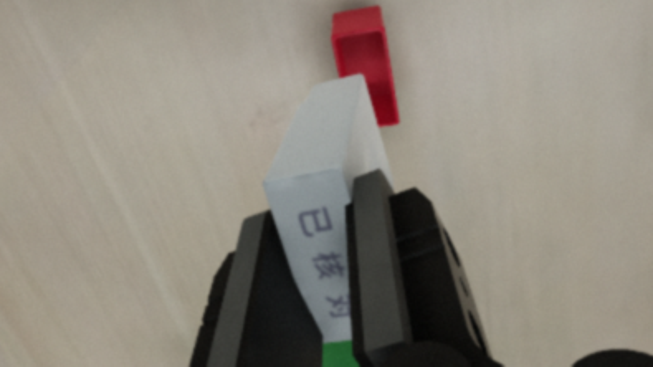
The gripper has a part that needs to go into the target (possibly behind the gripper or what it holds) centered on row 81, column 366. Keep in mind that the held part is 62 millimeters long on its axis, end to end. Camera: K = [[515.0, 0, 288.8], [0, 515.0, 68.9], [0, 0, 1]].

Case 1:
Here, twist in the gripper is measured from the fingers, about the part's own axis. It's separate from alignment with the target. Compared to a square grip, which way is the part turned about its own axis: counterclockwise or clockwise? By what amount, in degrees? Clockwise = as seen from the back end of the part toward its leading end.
Clockwise, 9°

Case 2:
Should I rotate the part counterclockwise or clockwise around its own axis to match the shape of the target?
Clockwise

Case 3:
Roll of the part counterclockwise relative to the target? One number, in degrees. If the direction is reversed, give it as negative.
+6

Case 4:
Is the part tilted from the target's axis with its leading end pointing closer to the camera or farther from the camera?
Farther

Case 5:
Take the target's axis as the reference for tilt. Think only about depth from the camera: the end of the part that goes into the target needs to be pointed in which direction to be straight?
Toward the camera

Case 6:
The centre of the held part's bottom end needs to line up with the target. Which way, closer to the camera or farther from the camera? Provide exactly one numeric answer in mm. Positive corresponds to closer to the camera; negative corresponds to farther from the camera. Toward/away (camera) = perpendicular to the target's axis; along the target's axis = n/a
+3

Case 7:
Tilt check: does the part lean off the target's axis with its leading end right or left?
Right

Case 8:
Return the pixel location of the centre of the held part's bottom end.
(353, 134)

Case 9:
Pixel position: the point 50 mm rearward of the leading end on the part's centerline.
(334, 224)

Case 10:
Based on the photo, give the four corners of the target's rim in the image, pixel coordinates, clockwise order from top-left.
(333, 37), (382, 29), (397, 122), (352, 128)

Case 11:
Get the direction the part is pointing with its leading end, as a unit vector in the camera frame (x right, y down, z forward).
[0.19, -0.23, 0.95]

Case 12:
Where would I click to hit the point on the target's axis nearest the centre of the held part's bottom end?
(369, 125)

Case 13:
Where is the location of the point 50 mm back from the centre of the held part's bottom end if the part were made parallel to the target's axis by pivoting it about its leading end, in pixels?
(356, 269)

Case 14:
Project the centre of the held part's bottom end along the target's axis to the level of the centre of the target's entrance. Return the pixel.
(352, 89)

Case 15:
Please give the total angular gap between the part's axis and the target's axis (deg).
13°
